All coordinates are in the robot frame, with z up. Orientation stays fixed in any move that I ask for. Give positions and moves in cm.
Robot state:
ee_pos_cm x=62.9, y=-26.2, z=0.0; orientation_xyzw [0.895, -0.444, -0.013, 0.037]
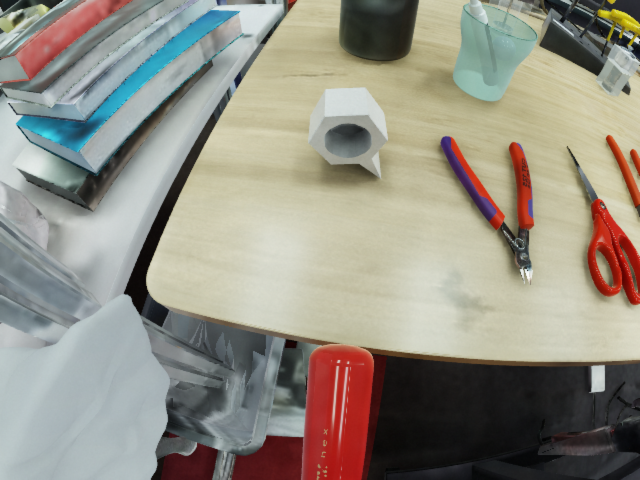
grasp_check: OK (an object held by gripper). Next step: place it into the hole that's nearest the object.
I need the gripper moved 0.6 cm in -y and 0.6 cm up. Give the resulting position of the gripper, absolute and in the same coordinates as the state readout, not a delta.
x=62.9, y=-26.8, z=0.6
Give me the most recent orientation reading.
[0.895, -0.444, -0.013, 0.037]
